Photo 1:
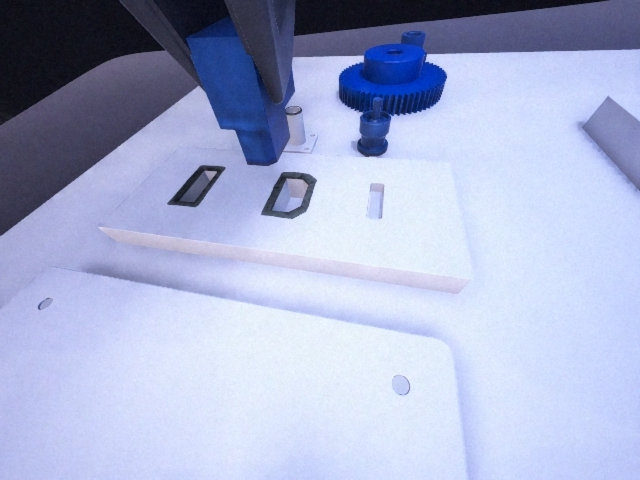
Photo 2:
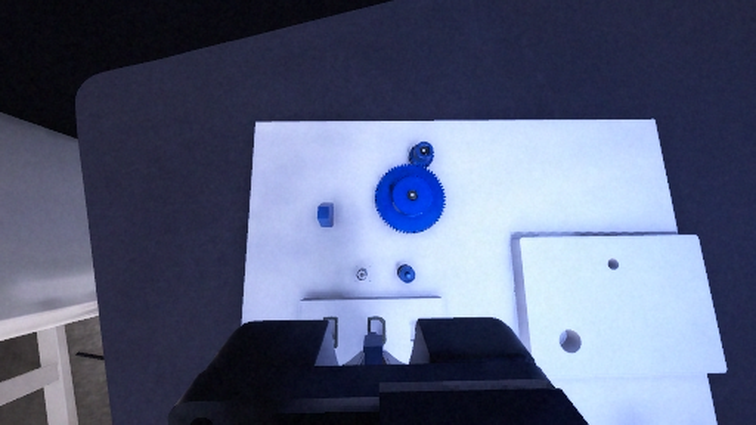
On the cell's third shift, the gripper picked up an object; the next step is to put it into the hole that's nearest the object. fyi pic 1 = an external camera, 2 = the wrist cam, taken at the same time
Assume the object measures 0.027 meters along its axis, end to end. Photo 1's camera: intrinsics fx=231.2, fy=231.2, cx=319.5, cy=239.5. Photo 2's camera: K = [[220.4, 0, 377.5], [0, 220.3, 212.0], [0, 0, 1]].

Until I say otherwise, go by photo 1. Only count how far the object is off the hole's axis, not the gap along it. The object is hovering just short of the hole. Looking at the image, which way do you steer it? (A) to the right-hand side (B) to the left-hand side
A
